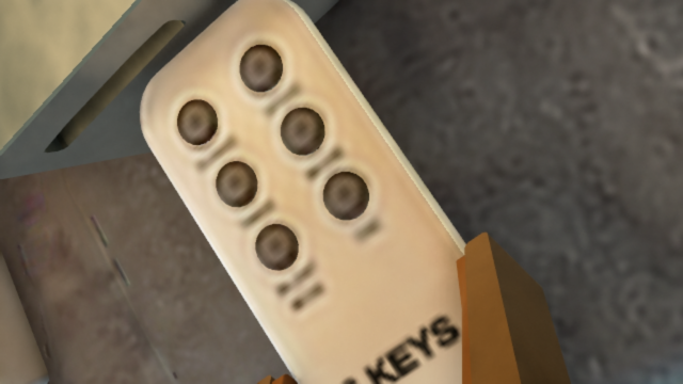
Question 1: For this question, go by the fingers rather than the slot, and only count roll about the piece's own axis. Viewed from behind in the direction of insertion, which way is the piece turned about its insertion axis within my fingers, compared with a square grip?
Clockwise
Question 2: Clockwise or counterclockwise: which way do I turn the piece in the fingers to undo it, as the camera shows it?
counterclockwise
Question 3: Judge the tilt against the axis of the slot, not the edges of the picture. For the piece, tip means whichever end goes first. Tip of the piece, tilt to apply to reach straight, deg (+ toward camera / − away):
2°
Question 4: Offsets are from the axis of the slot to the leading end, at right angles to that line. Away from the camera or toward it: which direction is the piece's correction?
Away from the camera.
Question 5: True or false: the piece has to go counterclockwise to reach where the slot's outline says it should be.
True.
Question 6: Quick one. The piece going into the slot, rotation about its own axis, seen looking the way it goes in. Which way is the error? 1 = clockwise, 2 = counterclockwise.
1
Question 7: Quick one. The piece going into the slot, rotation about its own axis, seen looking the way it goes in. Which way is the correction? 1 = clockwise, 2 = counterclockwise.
2
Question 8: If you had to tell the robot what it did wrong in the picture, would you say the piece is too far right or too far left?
I'd say it's too far right.
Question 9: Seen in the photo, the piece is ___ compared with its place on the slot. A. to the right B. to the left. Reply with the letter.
A
